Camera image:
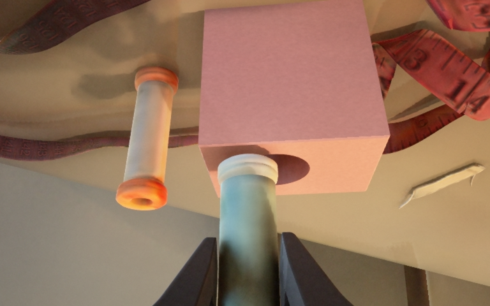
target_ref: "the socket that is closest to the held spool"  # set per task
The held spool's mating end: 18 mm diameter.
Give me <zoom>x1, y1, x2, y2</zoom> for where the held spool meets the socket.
<zoom>70, 16, 360, 306</zoom>
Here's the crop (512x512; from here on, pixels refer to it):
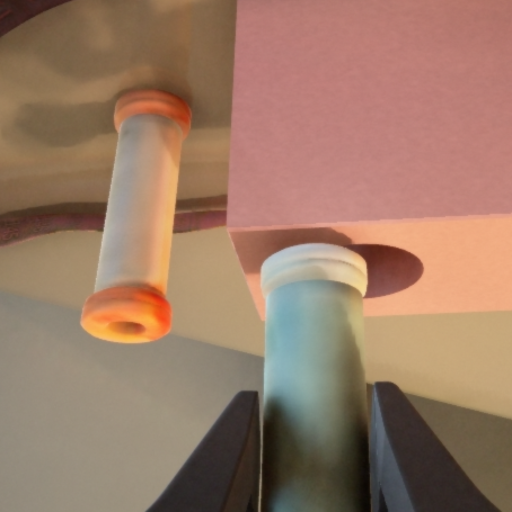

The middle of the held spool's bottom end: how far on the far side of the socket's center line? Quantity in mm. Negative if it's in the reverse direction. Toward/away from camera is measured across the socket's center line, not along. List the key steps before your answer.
Leading end at (313, 264), socket at (360, 273)
Gap along the axis ≈ 2.8 mm
Pushed straight in, it lands at (313, 250)
Its miss has a component of 24.7 px closer to the camera
Scale that way ≈ 2.51 px/mm
Offset = 24.7 / 2.51 = 9.8 mm
Answer: -9.8

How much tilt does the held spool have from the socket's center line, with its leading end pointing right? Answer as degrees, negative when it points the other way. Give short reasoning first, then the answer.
Leading end at (313, 264)
30 mm back along its center line: (314, 440)
If it were straight, that would be at (316, 440)
The difference has a component of 1.7 px left
At about 6.55 px/mm, that's 1.7 / 6.55 = 0.3 mm
Its back end leans asin(0.3 / 30) = 1° that way, so its leading end points right
Answer: 1
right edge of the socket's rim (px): (423, 271)
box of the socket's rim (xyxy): [297, 243, 423, 299]
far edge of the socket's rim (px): (359, 299)
